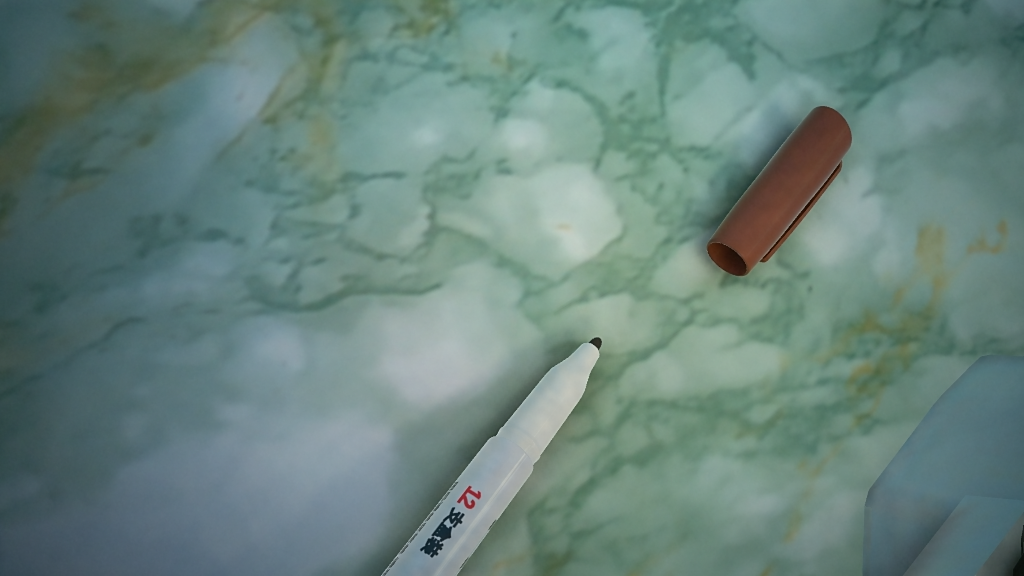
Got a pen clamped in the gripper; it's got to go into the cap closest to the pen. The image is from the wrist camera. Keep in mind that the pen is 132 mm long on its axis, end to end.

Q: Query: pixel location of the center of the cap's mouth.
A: (727, 259)
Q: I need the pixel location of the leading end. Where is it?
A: (599, 338)
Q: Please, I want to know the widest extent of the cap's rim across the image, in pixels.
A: 45 px
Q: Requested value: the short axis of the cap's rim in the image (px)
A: 21 px
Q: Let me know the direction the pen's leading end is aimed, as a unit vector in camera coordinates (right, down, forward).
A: [0.54, -0.64, 0.55]
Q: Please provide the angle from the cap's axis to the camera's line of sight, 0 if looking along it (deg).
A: 61.8 degrees
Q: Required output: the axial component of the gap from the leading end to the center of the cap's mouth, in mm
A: 32 mm
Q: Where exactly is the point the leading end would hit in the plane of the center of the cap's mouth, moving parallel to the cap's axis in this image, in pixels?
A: (689, 229)
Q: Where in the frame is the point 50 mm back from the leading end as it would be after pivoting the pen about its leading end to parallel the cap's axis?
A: (439, 532)
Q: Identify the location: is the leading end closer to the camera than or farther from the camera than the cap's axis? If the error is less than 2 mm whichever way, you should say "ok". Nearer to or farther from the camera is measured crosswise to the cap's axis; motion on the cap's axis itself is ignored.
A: ok
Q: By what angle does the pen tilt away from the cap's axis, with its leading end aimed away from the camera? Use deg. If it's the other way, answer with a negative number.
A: 12.6
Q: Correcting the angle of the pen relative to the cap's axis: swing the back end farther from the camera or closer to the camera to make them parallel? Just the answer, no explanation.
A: Farther
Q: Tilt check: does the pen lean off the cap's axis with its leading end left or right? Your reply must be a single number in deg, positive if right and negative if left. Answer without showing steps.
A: -2.1
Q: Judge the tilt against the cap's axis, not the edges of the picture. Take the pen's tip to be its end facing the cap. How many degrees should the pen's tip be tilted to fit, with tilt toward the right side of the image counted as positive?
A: 2.1°
